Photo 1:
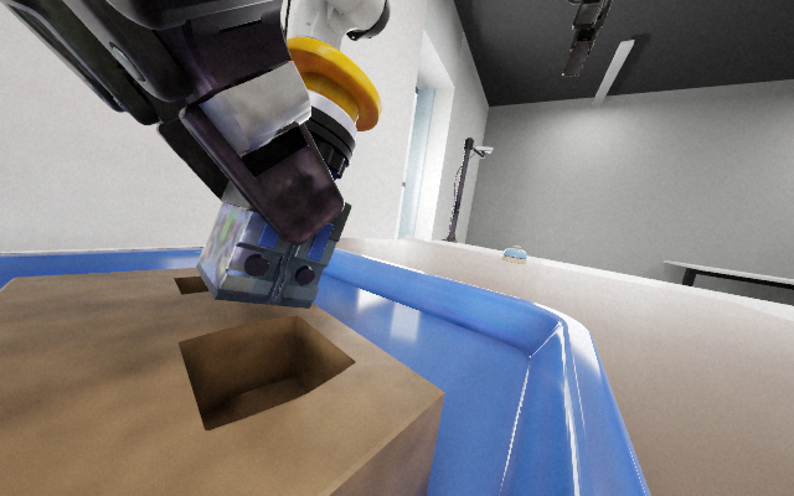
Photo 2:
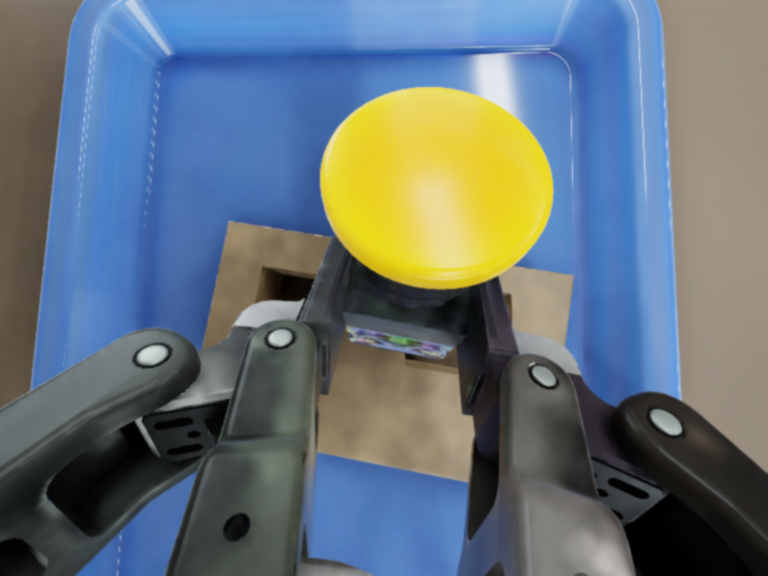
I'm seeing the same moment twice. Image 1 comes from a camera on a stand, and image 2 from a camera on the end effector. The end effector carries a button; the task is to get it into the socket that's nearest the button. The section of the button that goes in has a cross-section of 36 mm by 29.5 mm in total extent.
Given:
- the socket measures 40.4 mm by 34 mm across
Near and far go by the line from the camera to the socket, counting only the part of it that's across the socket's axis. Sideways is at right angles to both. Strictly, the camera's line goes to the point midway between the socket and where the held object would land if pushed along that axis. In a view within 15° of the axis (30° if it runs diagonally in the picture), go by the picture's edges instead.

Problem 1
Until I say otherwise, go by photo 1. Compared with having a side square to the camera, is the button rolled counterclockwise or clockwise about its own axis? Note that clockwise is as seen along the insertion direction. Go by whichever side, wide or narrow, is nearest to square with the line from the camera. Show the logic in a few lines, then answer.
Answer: Across its leading end, its midline runs from (203, 281) to (291, 294)
Square to the camera, that would run from (204, 277) to (294, 298)
So it's rolled about 22° counterclockwise
Final answer: Counterclockwise

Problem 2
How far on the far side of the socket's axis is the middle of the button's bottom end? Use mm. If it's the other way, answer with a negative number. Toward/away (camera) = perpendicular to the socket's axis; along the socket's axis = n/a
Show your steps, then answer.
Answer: Leading end at (253, 288), socket at (268, 352)
Gap along the axis ≈ 11.3 mm
Pushed straight in, it lands at (251, 320)
Its miss has a component of 34.2 px away from the camera
Scale that way ≈ 1.58 px/mm
Offset = 34.2 / 1.58 = 21.6 mm
Final answer: 21.6

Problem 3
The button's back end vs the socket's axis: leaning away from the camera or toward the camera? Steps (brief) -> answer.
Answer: If it were straight, the button would be seen about 71° from end-on
It's seen about 75° from end-on
Its back end leans 75 - 71 = 4° away from the camera, so its leading end points toward the camera
Final answer: Away

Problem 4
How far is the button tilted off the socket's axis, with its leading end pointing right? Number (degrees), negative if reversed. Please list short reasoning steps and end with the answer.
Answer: Leading end at (253, 288)
50 mm back along its center line: (306, 154)
If it were straight, that would be at (261, 135)
The difference has a component of 47.2 px right
At about 3.39 px/mm, that's 47.2 / 3.39 = 13.9 mm
Its back end leans asin(13.9 / 50) = 16° that way, so its leading end points left
Final answer: -16

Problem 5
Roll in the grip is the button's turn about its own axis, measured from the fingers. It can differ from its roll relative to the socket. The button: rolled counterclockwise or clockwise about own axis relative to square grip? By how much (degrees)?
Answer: Clockwise, 3°
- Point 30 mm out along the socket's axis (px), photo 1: (276, 246)
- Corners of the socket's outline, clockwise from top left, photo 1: (176, 338), (295, 313), (362, 366), (208, 441)
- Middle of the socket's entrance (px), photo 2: (458, 329)
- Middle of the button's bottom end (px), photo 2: (402, 313)
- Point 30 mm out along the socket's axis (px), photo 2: (473, 332)
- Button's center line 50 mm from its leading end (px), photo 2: (418, 248)
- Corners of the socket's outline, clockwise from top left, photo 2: (413, 277), (517, 294), (505, 383), (399, 364)
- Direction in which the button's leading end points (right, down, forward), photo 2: [-0.03, 0.36, 0.93]
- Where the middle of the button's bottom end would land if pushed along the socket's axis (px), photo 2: (402, 314)

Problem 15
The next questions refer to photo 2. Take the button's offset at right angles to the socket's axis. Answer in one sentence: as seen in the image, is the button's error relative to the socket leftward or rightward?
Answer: Its error is leftward.

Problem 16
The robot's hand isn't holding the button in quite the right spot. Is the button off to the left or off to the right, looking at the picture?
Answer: It's off to the left.
